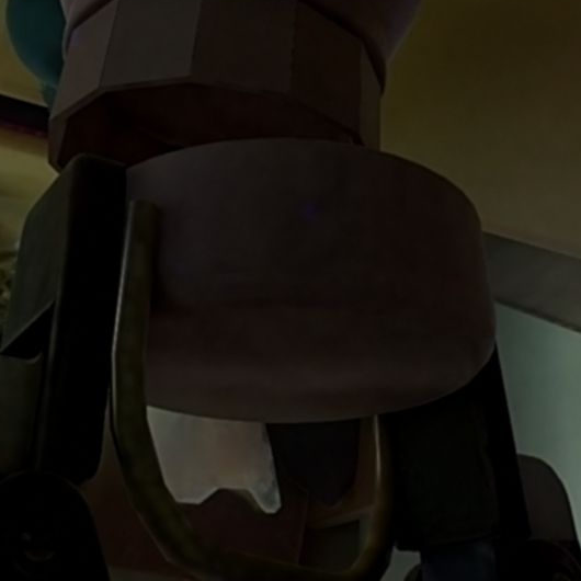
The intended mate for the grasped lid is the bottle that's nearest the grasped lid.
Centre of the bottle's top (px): [210, 171]
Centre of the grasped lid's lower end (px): [278, 237]
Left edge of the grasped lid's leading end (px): [79, 230]
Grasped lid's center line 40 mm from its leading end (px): [279, 543]
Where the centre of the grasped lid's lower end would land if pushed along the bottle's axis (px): [283, 174]
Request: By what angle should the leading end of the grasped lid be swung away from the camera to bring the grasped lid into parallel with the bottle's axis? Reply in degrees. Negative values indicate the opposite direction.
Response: -0.7
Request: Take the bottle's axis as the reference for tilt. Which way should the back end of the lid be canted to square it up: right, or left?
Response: It should be canted left.
